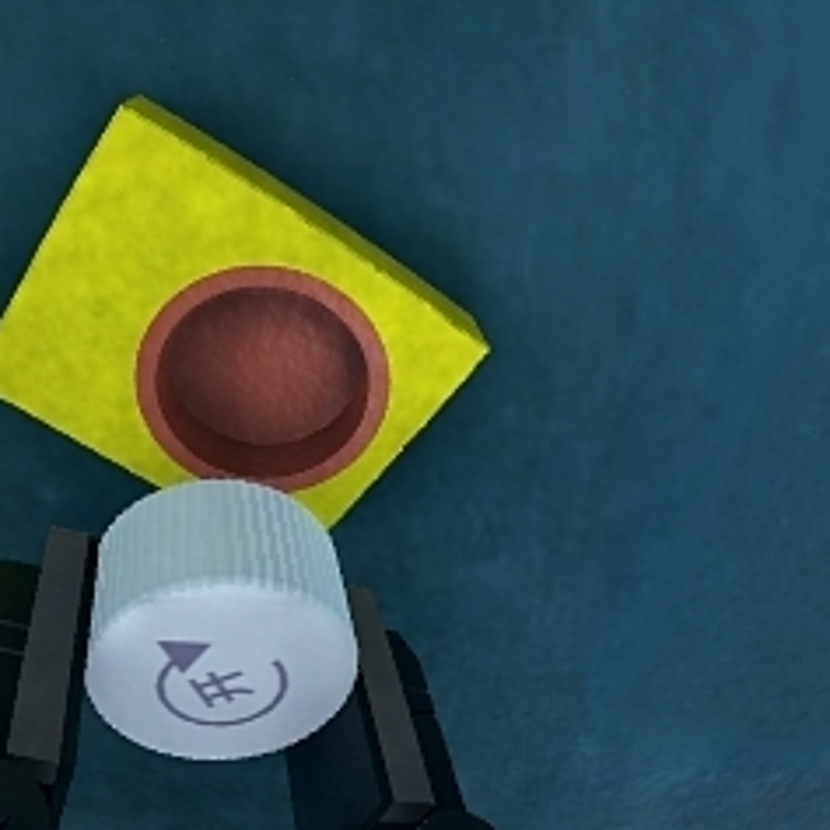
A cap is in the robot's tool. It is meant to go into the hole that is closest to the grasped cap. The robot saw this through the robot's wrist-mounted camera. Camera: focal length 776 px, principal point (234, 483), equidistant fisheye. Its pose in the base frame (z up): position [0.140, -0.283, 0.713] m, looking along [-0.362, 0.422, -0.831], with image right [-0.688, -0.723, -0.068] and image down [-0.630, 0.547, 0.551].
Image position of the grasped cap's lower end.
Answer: (215, 577)
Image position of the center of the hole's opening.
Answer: (261, 388)
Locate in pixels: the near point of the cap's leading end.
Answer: (225, 476)
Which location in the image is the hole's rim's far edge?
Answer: (251, 477)
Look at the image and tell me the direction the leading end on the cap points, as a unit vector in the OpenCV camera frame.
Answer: [-0.06, -0.57, 0.82]
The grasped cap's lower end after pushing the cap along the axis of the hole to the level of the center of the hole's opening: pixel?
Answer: (231, 458)
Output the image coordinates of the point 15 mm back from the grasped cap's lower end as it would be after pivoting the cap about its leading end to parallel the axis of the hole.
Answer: (203, 661)
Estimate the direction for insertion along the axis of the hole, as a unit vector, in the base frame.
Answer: [0.00, 0.00, -1.00]
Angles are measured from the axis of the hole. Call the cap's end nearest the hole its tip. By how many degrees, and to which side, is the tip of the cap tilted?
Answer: 7.5° to the left
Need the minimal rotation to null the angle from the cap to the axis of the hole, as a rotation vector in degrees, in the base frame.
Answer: [-4, 6, 0]
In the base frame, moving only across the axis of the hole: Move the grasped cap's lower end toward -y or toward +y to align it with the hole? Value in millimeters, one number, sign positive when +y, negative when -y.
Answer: -12
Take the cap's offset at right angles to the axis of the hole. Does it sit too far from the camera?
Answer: Yes.
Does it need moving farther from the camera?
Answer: No.
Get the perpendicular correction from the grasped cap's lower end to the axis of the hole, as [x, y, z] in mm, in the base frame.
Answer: [6.0, -12.2, 0.0]
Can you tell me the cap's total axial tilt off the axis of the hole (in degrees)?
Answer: 7.6 degrees
